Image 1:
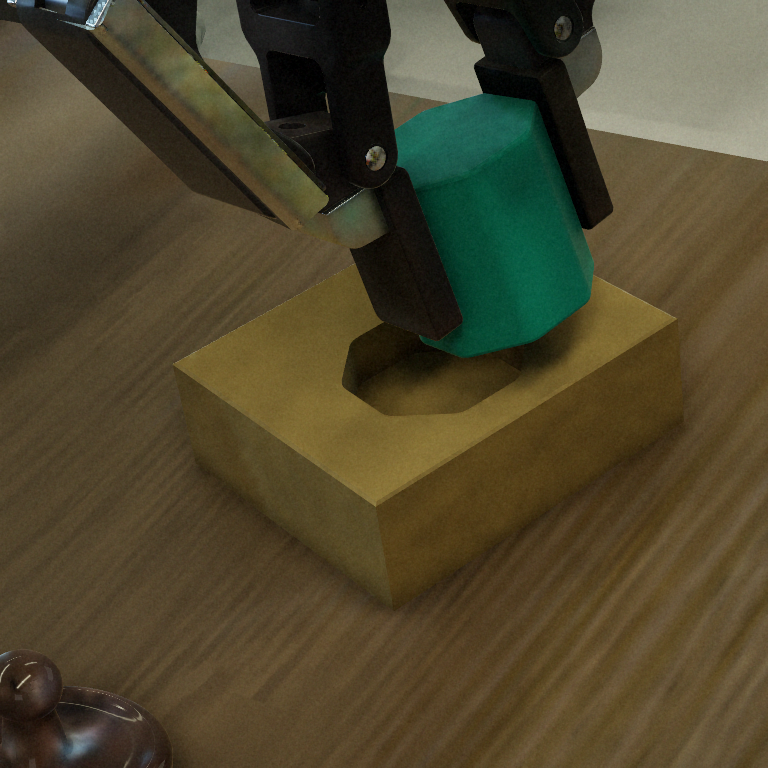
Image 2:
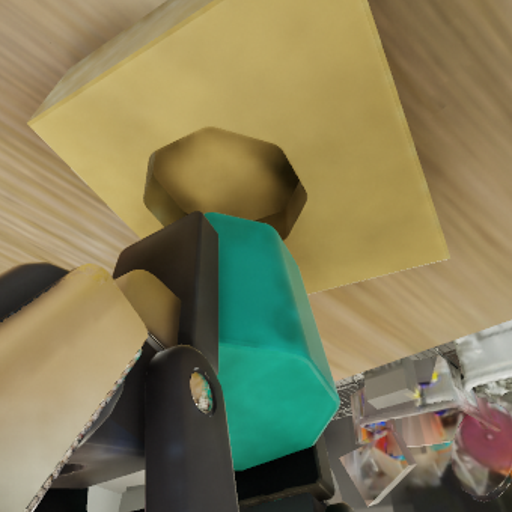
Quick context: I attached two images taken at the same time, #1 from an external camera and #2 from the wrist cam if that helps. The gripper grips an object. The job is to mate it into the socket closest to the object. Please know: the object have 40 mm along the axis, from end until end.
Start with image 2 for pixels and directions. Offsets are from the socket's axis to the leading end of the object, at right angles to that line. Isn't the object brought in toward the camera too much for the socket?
No

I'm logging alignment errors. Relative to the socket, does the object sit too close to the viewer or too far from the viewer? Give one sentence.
It sits too far from the viewer.

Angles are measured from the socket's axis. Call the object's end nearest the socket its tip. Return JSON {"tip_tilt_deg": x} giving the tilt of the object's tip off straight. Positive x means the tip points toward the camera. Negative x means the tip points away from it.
{"tip_tilt_deg": -12.2}

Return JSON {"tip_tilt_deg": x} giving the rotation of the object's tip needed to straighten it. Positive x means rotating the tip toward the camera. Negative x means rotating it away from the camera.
{"tip_tilt_deg": 12.2}

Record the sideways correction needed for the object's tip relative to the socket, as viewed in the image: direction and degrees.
Right, 6.0°

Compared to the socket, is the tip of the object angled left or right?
Left.

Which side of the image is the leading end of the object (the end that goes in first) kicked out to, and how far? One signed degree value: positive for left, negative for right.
6.0°

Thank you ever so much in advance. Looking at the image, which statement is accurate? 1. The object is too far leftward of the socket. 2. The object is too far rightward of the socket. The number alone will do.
2

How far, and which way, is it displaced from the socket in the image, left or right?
2 mm right
